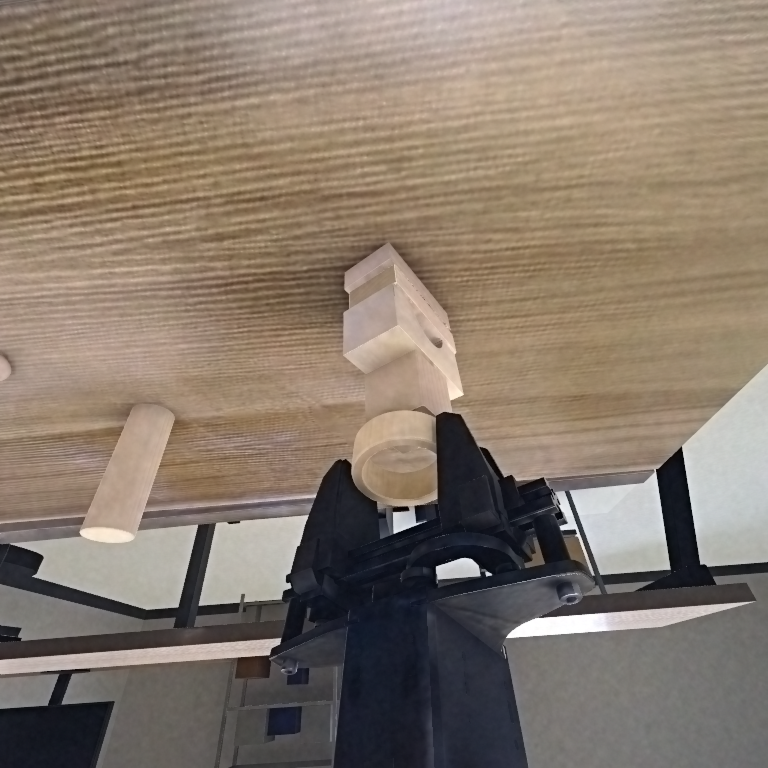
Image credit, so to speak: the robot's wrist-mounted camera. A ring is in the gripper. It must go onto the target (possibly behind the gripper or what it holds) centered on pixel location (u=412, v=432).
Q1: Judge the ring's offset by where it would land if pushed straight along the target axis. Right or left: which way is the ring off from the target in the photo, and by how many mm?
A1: Left, 4 mm

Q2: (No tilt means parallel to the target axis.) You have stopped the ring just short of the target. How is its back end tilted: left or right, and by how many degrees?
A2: Left, 2°

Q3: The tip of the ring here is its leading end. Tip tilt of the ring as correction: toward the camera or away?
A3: As correction, the tip should be tilted 14° toward the camera.

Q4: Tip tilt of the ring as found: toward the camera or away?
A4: As found, the tip is tilted 14° away from the camera.
